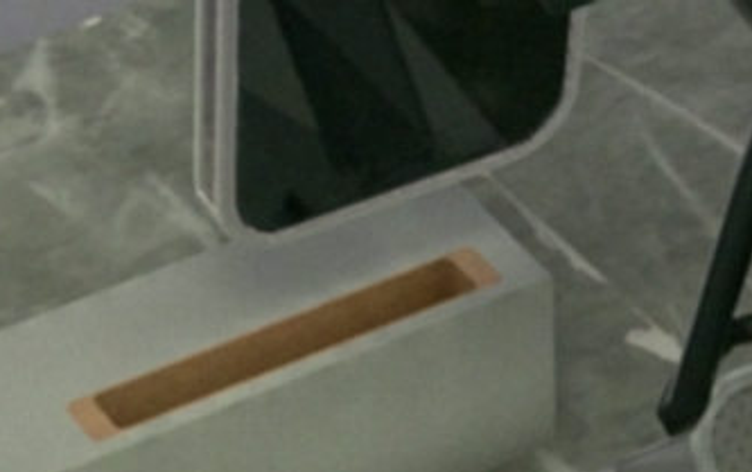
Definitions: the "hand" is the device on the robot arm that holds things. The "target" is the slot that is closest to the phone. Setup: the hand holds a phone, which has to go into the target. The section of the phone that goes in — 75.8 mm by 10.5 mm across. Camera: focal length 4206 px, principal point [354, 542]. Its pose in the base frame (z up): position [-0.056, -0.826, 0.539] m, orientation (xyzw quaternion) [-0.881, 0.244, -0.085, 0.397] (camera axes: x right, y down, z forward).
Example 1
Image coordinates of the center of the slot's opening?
[287, 341]

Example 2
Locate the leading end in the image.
[386, 189]

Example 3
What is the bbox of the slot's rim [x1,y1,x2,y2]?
[90, 256, 478, 431]

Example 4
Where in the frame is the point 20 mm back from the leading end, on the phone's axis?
[390, 105]

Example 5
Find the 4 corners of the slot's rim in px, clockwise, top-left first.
[90, 397], [448, 256], [478, 287], [118, 431]

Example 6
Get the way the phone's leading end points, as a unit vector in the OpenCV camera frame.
[-0.04, 0.69, 0.72]

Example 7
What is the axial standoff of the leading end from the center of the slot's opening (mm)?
28.5

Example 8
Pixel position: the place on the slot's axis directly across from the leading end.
[278, 220]

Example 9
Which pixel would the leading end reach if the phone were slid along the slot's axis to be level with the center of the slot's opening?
[392, 310]

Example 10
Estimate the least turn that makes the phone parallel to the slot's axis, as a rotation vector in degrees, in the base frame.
[-6, -2, 0]

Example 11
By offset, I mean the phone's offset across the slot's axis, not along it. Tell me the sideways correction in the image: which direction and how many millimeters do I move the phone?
Left, 20.0 mm

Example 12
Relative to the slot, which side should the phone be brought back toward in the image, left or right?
Left

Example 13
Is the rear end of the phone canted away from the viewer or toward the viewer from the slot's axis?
toward

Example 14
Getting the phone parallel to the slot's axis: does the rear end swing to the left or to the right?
left

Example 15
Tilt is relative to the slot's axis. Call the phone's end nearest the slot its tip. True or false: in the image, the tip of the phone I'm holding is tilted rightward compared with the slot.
False

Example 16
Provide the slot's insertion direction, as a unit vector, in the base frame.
[0.00, 0.00, -1.00]

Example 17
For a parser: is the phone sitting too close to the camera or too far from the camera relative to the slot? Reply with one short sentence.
It is too far from the camera.

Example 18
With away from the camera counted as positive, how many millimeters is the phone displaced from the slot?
7.5 mm
